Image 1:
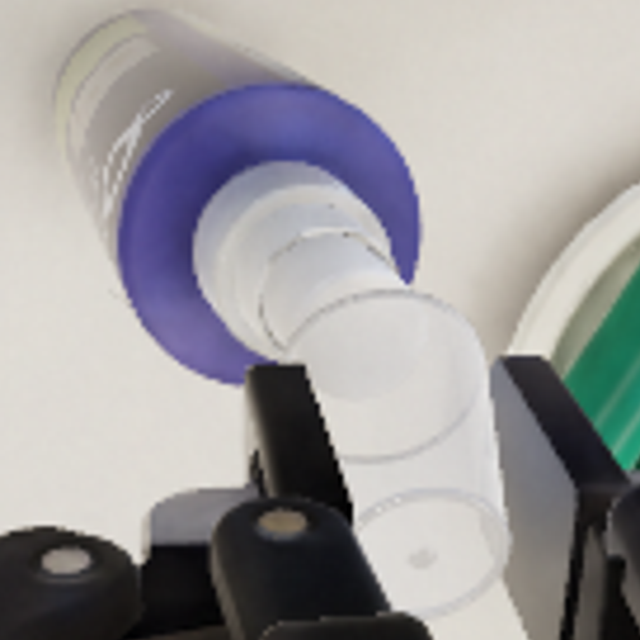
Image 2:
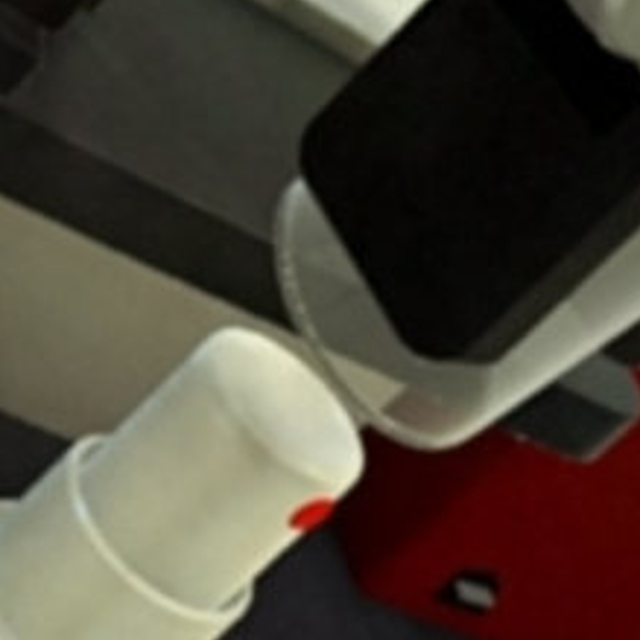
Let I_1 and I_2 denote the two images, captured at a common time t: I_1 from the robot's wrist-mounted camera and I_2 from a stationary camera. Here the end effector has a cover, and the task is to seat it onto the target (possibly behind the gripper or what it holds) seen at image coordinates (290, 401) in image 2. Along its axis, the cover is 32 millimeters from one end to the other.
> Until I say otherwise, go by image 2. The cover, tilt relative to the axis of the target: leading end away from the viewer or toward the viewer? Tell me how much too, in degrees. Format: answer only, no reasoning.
away, 14°
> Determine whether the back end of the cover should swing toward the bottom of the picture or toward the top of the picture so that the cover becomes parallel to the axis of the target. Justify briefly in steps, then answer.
Leading end at [386, 304]
10 mm back along its center line: [478, 252]
If it were straight, that would be at [470, 223]
The difference has a component of 26.6 px toward the bottom of the picture
At about 12.45 px/mm, that's 26.6 / 12.45 = 2.1 mm
Its back end leans asin(2.1 / 10) = 12° that way, so its leading end points toward the top of the picture
Final answer: up
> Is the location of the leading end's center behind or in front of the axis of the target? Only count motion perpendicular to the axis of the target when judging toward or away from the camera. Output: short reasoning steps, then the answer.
Image 2: leading end at [386, 304], target at [290, 401]
Image 1: leading end at [379, 377], target at [363, 338]
Let g be the gap along the axis, d the offset away from image 2's camera, and s the offset downward in image 2
s ≈ -0.3 mm
In image 2 it looks 11.2 mm out along the axis: 0.91 g + 0.4 d = 11.2
In image 1 it looks -1.7 mm across the axis (right is positive): 0.97 d - 0.23 s = -1.7
Solving: g = 13.1 mm, d = -1.8 mm
Final answer: in front
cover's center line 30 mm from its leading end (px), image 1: [420, 550]
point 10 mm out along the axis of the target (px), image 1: [386, 363]
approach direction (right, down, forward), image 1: [-0.11, -0.24, 0.96]
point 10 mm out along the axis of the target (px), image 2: [368, 326]
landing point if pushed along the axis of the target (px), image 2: [282, 405]
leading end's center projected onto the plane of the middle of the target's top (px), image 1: [350, 344]
